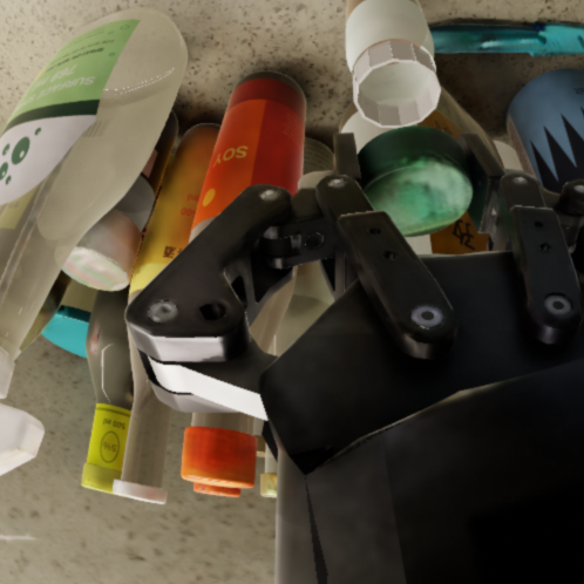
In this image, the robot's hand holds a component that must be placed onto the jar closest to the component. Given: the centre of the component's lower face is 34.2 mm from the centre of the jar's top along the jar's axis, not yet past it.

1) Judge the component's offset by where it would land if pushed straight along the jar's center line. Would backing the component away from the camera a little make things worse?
Yes
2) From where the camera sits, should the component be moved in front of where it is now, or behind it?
in front
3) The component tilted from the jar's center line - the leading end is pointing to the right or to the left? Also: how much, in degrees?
1 degree left
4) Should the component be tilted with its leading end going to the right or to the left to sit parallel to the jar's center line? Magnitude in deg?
1 degree right
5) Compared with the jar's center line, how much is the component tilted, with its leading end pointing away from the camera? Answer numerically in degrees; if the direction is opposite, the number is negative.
-1
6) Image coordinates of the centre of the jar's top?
(397, 95)
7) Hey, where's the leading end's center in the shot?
(408, 167)
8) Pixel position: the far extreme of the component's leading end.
(414, 202)
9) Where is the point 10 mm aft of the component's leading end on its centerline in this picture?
(412, 188)
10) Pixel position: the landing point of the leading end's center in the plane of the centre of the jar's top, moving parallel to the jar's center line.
(399, 108)
